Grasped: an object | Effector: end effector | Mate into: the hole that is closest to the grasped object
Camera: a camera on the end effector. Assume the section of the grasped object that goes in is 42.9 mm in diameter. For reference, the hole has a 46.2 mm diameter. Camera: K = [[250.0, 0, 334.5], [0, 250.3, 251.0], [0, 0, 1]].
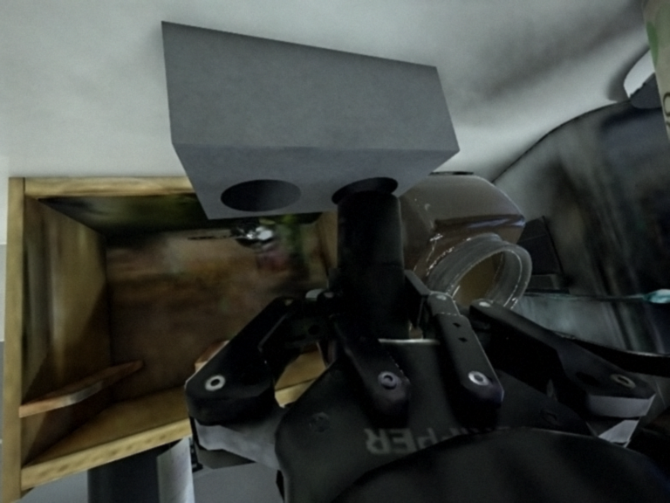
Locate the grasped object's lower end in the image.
(368, 205)
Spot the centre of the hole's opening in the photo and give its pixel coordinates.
(364, 193)
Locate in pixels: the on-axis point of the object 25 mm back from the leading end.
(369, 239)
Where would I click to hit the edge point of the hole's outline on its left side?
(332, 201)
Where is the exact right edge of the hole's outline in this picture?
(398, 185)
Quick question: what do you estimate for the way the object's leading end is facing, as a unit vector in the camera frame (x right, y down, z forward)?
[0.01, -0.97, 0.26]
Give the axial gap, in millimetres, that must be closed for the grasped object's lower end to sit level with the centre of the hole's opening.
8.0 mm
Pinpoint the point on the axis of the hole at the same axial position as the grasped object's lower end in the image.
(366, 204)
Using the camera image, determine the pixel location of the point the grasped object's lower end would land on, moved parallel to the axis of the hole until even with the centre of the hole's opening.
(365, 194)
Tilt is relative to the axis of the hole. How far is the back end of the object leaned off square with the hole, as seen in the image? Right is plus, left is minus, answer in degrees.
-10°
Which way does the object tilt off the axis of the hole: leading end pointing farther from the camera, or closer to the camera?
farther
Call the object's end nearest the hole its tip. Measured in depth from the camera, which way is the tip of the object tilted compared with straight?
Away from the camera
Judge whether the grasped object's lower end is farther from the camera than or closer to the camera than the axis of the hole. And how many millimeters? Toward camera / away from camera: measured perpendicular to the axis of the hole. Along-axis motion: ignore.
2.8 mm farther
